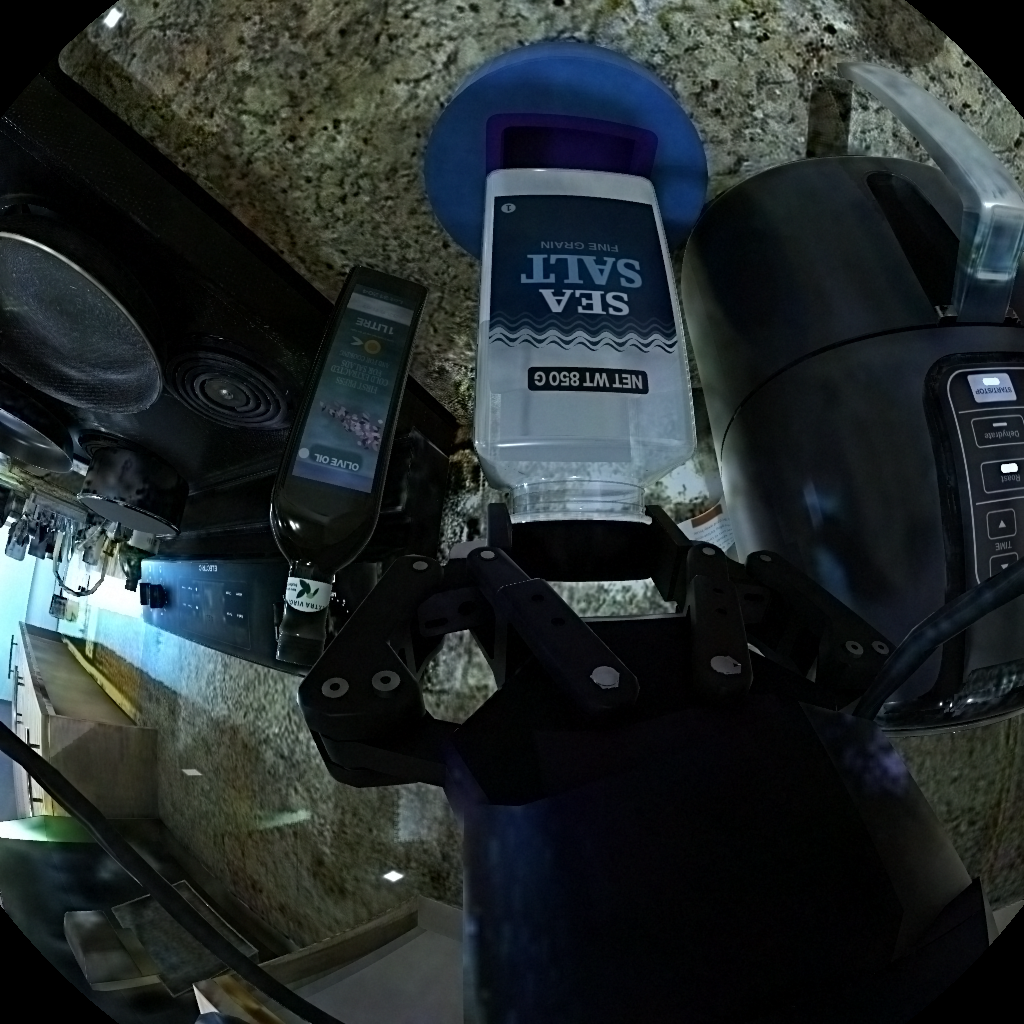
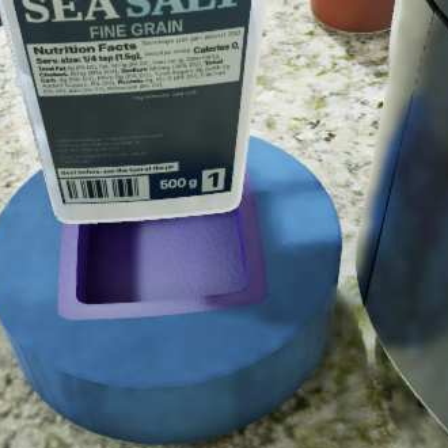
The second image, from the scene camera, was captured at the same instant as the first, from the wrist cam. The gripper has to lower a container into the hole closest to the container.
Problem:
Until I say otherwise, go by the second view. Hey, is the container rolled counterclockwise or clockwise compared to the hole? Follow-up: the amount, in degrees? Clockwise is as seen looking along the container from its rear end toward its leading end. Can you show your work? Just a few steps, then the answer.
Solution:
Across its leading end, its midline runs from (57, 155) to (229, 141)
Matched to the hole, that would run from (57, 152) to (229, 143)
So it's rolled about 2° counterclockwise
So: counterclockwise, 2 degrees

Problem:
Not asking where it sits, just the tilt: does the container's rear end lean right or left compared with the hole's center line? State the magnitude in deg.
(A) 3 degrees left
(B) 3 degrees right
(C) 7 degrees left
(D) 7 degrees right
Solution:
B

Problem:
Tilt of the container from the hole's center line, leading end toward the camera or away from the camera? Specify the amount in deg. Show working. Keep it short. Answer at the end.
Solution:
Leading end at (143, 148)
50 mm back along its center line: (136, 58)
If it were straight, that would be at (126, 39)
The difference has a component of 16.9 px toward the camera
At about 1.56 px/mm, that's 16.9 / 1.56 = 10.8 mm
Its rear end leans asin(10.8 / 50) = 12° that way, so its leading end points away from the camera
So: away, 12 degrees

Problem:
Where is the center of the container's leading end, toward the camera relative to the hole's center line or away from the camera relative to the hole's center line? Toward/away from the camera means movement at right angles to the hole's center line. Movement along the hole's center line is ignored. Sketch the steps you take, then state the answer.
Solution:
The second view: leading end at (143, 148), hole at (159, 235)
The first view: leading end at (564, 220), hole at (566, 186)
Let g be the gap along the axis, d the offset away from the second view's camera, and s the offset to the right in the second view
s ≈ -1.3 mm
In the second view it looks 36.2 mm out along the axis: 0.7 g + 0.72 d = 36.2
In the first view it looks 17.8 mm out along the axis: 0.48 g - 0.88 d + 0.03 s = 17.8
Solving: g = 46.5 mm, d = 5.1 mm
So: away
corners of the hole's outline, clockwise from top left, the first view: (499, 123), (645, 139), (619, 244), (499, 232)
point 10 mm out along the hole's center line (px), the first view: (566, 194)
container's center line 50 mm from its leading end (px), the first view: (570, 300)
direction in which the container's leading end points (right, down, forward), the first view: [0.01, -0.99, 0.12]
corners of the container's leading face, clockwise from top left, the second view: (56, 89), (219, 76), (239, 214), (58, 228)
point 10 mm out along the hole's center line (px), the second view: (156, 219)
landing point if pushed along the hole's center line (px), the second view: (155, 227)
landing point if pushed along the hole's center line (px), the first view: (564, 179)
